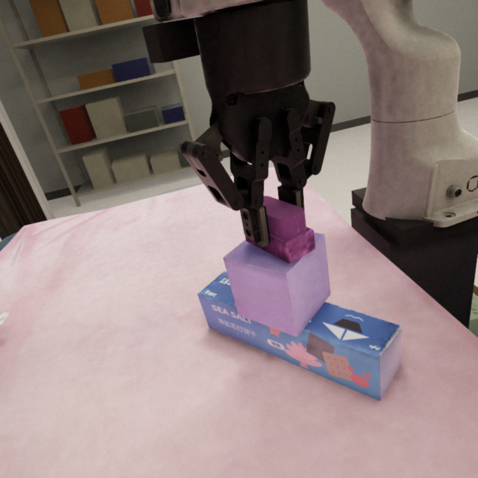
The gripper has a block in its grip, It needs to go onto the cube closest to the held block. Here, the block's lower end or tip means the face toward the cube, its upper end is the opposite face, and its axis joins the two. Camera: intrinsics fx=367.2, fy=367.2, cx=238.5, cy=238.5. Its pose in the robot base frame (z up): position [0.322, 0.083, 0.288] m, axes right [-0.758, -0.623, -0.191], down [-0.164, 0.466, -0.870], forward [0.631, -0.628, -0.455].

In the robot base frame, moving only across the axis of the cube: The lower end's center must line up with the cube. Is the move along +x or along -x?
+x
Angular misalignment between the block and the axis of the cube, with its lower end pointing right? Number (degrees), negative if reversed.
-1
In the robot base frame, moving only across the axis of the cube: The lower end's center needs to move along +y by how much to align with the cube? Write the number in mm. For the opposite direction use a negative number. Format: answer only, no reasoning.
-1.0
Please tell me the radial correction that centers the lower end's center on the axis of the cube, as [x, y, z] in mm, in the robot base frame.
[6.5, -1.0, 0.0]
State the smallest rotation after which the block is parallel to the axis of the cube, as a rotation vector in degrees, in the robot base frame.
[1, 2, 0]
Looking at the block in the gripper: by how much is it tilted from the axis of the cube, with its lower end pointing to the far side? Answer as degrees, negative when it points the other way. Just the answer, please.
1
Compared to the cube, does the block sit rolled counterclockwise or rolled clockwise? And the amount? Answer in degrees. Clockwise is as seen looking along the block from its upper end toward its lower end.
17° clockwise
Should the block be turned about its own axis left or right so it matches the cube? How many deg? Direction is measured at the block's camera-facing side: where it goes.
17° right
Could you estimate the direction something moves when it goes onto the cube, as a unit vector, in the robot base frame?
[0.00, 0.00, -1.00]
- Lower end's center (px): [279, 244]
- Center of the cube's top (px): [274, 245]
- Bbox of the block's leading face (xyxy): [245, 227, 316, 264]
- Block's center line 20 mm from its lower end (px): [276, 224]
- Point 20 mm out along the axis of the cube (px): [270, 226]
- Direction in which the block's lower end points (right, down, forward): [0.18, 0.86, 0.48]
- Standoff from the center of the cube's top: 2.8 mm
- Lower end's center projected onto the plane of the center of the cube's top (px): [279, 247]
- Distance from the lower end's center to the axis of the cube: 6.5 mm
